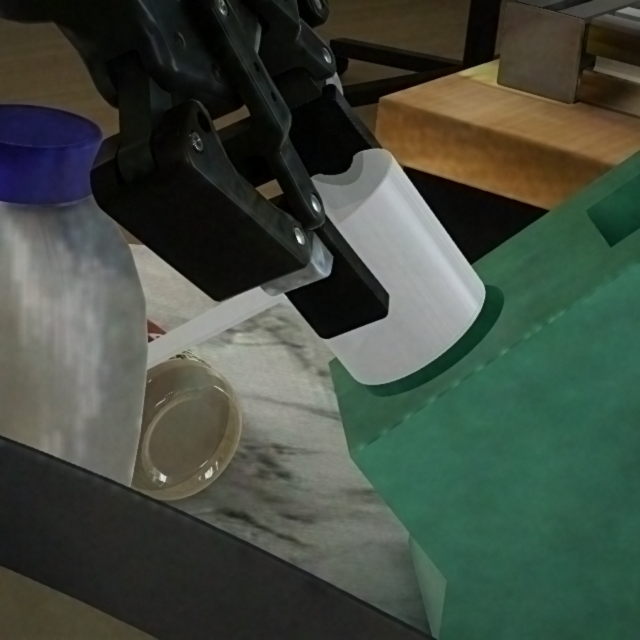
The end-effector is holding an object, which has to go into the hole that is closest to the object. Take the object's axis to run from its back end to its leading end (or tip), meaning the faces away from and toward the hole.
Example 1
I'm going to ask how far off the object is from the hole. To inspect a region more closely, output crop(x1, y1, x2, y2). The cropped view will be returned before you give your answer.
crop(270, 150, 550, 430)
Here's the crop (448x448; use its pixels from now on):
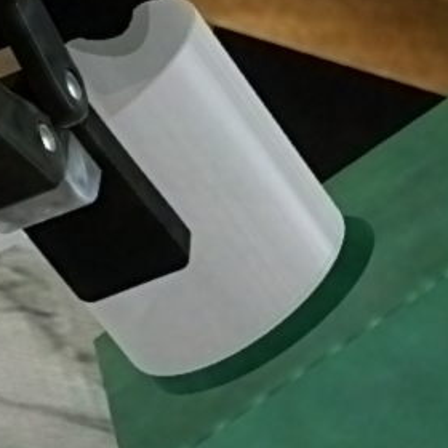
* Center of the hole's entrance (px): (262, 304)
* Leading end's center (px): (239, 291)
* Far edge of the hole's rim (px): (232, 264)
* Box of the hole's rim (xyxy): [152, 216, 374, 394]
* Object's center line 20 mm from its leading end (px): (177, 208)
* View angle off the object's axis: 66.4°
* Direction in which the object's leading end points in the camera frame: [0.56, 0.74, 0.37]
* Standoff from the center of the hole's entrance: 2.1 mm
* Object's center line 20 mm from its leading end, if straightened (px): (176, 207)
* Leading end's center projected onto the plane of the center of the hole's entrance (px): (246, 300)

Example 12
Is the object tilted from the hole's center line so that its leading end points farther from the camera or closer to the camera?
Farther

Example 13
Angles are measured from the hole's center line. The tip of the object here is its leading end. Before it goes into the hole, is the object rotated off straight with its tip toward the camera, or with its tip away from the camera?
It's rotated with its tip away from the camera.

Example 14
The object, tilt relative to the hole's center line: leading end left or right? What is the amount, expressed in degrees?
0.1° left

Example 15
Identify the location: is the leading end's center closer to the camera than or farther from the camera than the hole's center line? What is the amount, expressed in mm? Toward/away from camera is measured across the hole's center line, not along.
5.7 mm farther
